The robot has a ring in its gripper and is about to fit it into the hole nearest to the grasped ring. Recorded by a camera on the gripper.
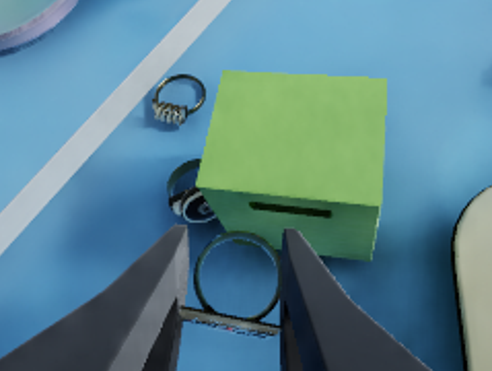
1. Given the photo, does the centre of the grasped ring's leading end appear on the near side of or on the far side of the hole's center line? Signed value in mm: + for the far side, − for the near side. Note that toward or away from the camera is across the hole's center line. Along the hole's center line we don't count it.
-6.4
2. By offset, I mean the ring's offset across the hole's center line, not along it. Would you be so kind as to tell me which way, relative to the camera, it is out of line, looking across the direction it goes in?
Toward the camera
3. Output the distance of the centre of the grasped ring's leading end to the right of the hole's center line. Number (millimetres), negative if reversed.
-9.2
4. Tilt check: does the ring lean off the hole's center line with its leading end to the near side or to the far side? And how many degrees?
0.1° to the far side
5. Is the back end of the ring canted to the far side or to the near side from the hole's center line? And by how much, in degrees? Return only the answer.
0.1° to the near side
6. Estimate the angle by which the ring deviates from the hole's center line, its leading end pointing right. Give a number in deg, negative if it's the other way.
0.5
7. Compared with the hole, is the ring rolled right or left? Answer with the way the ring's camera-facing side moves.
Right
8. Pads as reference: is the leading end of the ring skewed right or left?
Right
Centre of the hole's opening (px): (290, 209)
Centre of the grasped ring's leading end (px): (247, 232)
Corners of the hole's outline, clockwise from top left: (247, 201), (332, 210), (333, 218), (250, 209)
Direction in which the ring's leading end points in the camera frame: [0.18, -0.86, 0.48]
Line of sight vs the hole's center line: 71.6°
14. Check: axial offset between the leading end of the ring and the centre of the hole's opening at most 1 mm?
No
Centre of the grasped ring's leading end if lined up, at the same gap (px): (285, 246)
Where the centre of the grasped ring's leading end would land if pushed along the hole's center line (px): (253, 194)
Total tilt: 0.5°
